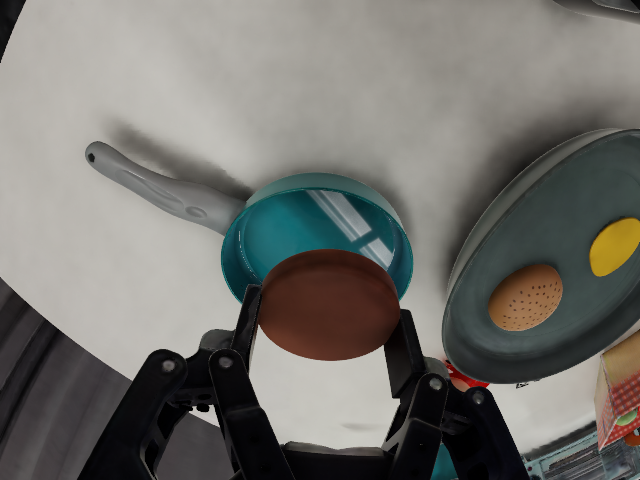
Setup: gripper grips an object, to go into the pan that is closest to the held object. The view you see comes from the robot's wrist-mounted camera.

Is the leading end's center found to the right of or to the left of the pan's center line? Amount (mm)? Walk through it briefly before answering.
Leading end at (329, 301), pan at (315, 275)
Gap along the axis ≈ 35.2 mm
Pushed straight in, it lands at (330, 254)
Its miss has a component of 13.6 px right
Scale that way ≈ 1.77 px/mm
Offset = 13.6 / 1.77 = 7.7 mm
Answer: 7.7 mm right

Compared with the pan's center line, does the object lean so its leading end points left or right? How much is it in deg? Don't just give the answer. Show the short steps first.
Leading end at (329, 301)
10 mm back along its center line: (329, 317)
If it were straight, that would be at (329, 317)
The difference has a component of 0.1 px left
At about 2.25 px/mm, that's 0.1 / 2.25 = 0.0 mm
Its rear end leans asin(0.0 / 10) = 0° that way
Answer: 0°

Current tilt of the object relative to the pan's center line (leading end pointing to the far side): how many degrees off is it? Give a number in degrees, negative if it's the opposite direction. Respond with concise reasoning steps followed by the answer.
If it were straight, the object would be seen about 47° from end-on
It's seen about 47° from end-on
Its rear end leans 47 - 47 = 0°
Answer: 0

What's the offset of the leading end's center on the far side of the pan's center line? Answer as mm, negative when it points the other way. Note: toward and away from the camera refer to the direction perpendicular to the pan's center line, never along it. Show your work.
Leading end at (329, 301), pan at (315, 275)
Gap along the axis ≈ 35.2 mm
Pushed straight in, it lands at (330, 254)
Its miss has a component of 22.0 px to the near side
Scale that way ≈ 1.34 px/mm
Offset = 22.0 / 1.34 = 16.4 mm
Answer: -16.4

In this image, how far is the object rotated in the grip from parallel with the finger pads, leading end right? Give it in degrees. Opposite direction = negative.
1
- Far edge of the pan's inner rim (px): (314, 333)
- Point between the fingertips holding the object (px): (327, 303)
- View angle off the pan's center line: 43°
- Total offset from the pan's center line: 18.1 mm
